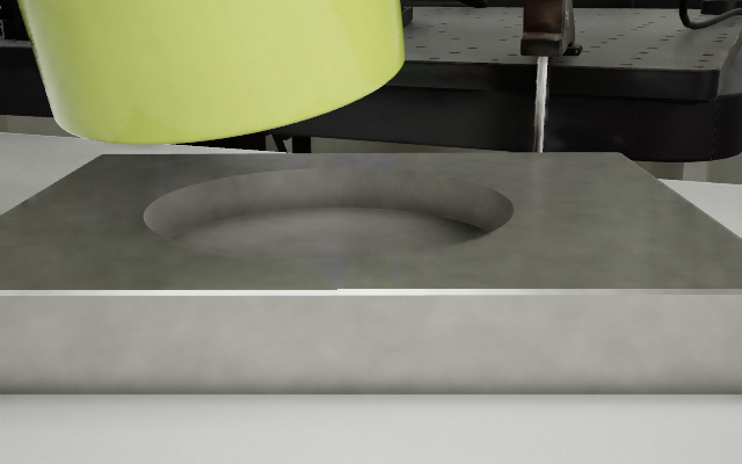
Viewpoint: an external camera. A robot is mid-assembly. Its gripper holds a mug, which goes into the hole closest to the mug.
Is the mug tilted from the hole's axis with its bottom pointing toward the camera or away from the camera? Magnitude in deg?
Away, 11°

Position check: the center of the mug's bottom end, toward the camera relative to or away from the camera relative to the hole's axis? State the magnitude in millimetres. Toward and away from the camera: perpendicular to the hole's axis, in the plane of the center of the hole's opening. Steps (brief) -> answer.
Bottom at [232, 79], hole at [330, 204]
Gap along the axis ≈ 28.4 mm
Pushed straight in, it lands at [238, 194]
Its miss has a component of 12.5 px away from the camera
Scale that way ≈ 0.96 px/mm
Offset = 12.5 / 0.96 = 13.0 mm
Answer: Away, 13.0 mm

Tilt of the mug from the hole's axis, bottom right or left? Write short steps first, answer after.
Bottom at [232, 79]
10 mm back along its center line: [224, 37]
If it were straight, that would be at [230, 36]
The difference has a component of 6.0 px left
At about 4.29 px/mm, that's 6.0 / 4.29 = 1.4 mm
Its rear end leans asin(1.4 / 10) = 8° that way, so its bottom points right
Answer: Right

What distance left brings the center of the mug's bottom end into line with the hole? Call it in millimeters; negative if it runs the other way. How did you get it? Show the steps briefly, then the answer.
Bottom at [232, 79], hole at [330, 204]
Gap along the axis ≈ 28.4 mm
Pushed straight in, it lands at [238, 194]
Its miss has a component of 91.7 px left
Scale that way ≈ 4.15 px/mm
Offset = 91.7 / 4.15 = 22.1 mm
Answer: -22.1
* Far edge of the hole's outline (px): [321, 168]
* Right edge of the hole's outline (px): [508, 198]
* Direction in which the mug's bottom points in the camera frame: [0.13, 0.88, 0.45]
